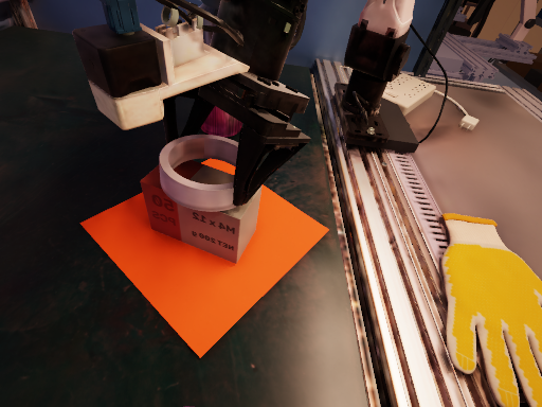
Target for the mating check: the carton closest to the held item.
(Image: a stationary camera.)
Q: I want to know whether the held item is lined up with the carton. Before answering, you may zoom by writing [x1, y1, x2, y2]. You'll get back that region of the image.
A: [130, 80, 340, 290]
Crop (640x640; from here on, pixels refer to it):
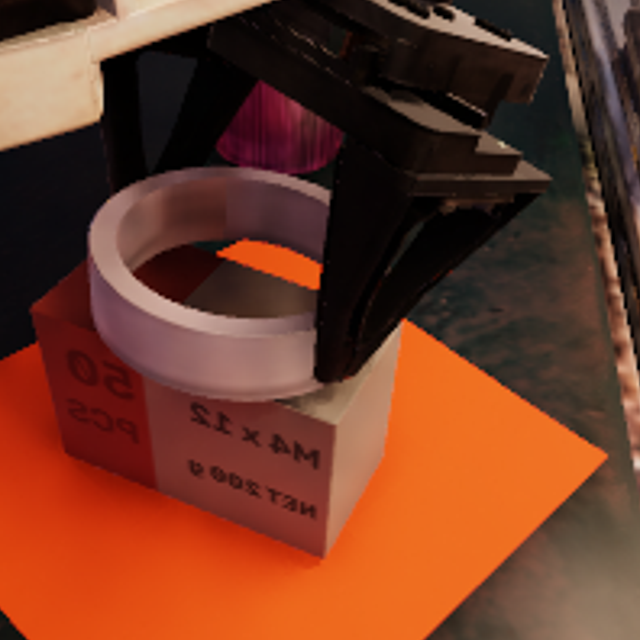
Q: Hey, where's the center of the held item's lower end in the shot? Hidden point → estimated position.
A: (240, 305)
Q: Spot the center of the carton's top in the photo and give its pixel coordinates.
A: (222, 313)
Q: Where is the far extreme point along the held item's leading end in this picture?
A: (236, 227)
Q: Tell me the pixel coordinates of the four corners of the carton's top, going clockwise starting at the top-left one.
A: (26, 307), (127, 220), (405, 319), (337, 425)
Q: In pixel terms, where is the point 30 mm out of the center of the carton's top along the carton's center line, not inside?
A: (219, 237)
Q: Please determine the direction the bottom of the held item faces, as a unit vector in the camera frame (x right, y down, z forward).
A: [-0.19, 0.73, 0.65]
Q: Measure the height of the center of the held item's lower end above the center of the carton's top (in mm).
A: 5.8 mm
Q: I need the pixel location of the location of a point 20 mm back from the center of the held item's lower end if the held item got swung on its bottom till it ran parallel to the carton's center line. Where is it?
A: (239, 254)
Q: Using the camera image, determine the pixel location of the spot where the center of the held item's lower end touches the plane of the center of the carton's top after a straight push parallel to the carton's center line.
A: (240, 319)
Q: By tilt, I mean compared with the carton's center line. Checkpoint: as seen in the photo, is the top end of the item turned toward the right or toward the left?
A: right
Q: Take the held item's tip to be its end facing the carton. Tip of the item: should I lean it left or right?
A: Right.
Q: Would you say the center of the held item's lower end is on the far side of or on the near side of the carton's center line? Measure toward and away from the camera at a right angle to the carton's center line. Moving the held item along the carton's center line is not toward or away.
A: Near side
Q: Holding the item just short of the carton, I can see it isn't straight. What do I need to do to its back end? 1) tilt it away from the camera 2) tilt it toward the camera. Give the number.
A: 2
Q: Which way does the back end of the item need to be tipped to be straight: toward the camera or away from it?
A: The back end needs to be tipped toward the camera.
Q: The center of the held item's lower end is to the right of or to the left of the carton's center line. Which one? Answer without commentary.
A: Right
